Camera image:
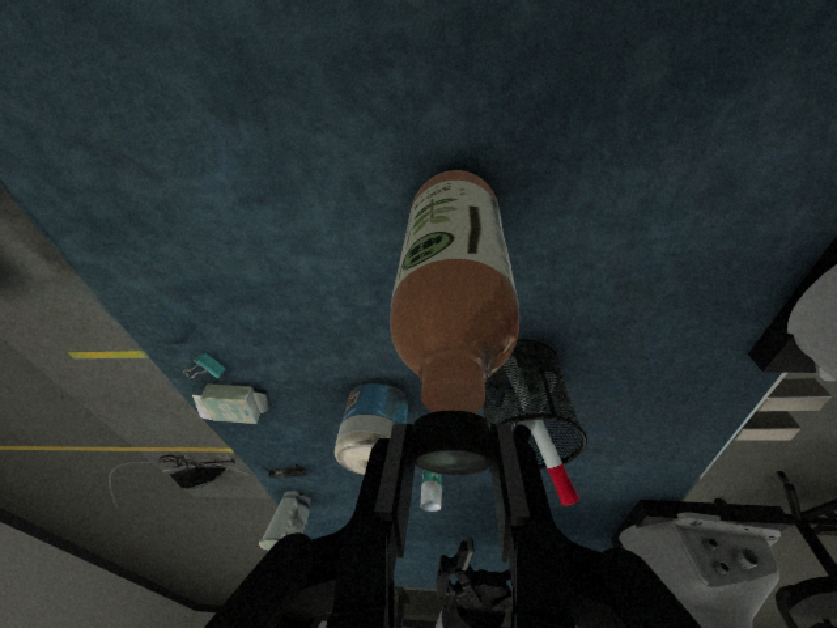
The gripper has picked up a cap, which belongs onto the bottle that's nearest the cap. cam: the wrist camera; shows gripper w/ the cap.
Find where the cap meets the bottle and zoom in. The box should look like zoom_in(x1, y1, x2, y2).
zoom_in(340, 330, 490, 480)
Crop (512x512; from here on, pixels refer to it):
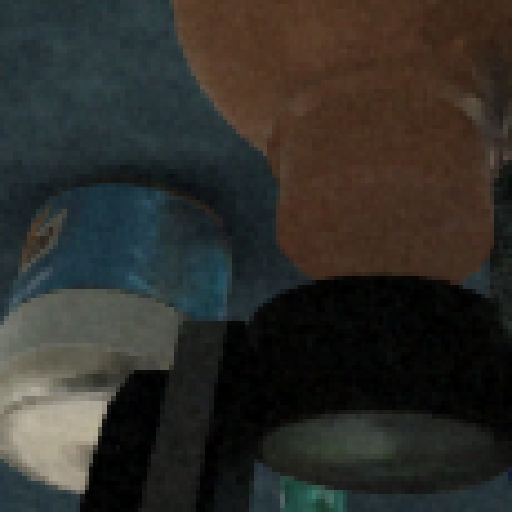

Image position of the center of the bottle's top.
[385, 236]

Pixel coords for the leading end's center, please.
[380, 326]

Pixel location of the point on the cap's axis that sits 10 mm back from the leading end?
[379, 414]

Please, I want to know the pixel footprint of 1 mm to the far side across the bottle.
5.2

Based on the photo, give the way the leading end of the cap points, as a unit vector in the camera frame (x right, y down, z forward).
[0.08, -0.75, 0.66]

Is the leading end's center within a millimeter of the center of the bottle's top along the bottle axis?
no

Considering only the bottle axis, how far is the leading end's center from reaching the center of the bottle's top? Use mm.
10.3 mm

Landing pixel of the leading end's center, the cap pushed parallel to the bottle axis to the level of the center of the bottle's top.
[381, 250]

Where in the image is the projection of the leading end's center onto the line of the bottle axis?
[385, 312]

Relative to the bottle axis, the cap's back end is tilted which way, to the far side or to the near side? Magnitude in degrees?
9 deg to the far side

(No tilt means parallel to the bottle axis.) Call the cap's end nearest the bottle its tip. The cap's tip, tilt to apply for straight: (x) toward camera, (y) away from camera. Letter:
y

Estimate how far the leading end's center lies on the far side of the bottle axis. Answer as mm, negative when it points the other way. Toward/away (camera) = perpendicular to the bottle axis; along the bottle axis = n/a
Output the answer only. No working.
2.9

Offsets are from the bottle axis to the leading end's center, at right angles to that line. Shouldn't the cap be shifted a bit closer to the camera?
Yes
